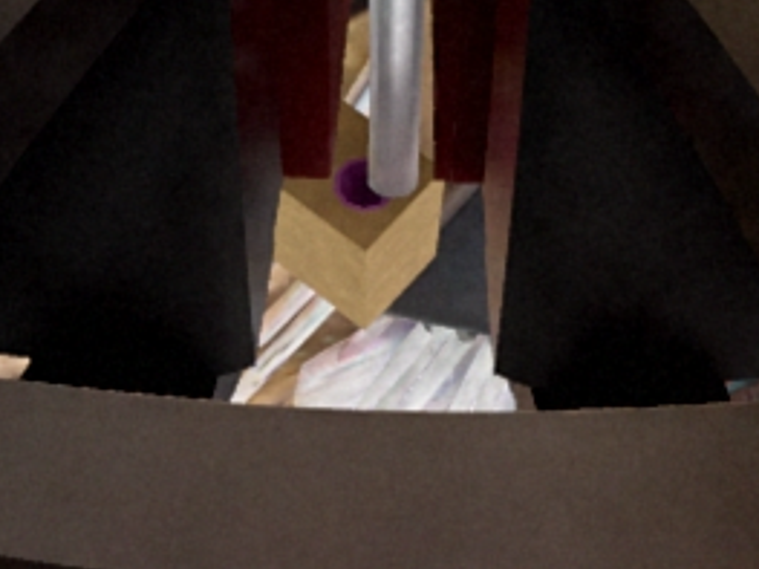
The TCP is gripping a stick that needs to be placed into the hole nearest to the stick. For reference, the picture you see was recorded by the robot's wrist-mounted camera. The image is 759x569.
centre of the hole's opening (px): (365, 183)
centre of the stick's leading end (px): (393, 181)
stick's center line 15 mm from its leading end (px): (395, 100)
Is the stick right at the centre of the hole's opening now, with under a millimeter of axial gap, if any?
no
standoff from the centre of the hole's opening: 7 mm
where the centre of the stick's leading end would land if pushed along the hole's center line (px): (392, 204)
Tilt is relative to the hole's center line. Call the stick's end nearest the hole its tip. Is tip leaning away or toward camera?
toward
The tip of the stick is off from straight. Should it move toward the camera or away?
away
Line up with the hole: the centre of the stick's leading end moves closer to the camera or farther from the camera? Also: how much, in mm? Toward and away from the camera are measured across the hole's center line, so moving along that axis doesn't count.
3 mm farther
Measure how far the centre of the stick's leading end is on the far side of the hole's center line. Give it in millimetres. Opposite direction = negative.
-3
